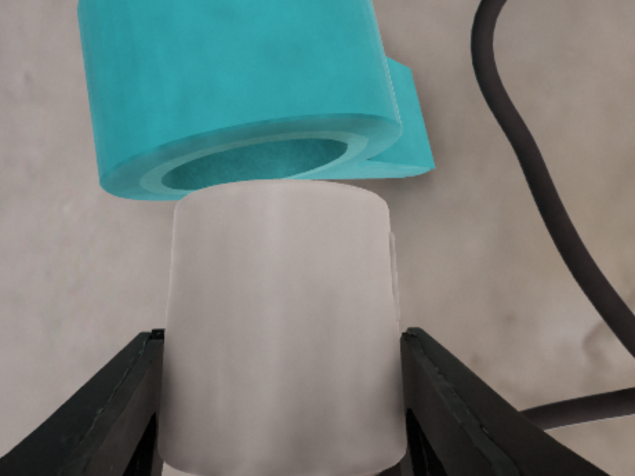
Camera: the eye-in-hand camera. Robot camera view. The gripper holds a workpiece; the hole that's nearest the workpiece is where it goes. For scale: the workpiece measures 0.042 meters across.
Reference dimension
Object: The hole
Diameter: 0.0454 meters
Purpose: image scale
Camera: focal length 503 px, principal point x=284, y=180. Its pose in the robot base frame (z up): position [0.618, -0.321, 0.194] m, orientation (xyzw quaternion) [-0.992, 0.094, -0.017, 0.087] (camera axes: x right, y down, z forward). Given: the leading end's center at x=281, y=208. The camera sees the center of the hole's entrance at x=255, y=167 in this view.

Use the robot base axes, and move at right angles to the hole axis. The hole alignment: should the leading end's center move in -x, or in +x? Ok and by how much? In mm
-x, 3.6 mm
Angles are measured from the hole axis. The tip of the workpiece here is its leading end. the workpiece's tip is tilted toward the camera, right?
no
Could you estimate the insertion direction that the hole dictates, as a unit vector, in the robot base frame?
[0.00, 1.00, 0.00]
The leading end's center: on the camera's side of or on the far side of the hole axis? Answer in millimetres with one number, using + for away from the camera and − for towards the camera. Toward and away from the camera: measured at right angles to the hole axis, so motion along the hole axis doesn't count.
-21.4
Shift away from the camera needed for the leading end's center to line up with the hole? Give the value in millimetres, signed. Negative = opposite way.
21.4
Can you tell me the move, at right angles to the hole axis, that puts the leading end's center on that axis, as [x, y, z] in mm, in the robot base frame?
[-3.6, 0.0, -21.4]
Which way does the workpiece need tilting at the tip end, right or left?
Left
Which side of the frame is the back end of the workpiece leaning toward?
Left
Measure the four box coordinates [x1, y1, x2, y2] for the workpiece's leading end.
[174, 176, 387, 230]
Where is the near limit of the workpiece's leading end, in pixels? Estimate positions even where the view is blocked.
x=281, y=176
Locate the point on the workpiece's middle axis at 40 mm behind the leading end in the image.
x=282, y=431
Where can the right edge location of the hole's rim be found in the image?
x=347, y=150
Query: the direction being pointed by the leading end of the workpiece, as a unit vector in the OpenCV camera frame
[0.00, -0.95, 0.30]
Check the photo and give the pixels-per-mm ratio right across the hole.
4.1
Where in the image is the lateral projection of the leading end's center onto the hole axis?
x=266, y=222
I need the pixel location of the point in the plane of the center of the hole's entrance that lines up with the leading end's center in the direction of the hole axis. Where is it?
x=268, y=143
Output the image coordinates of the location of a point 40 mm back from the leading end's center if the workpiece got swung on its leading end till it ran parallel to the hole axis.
x=322, y=420
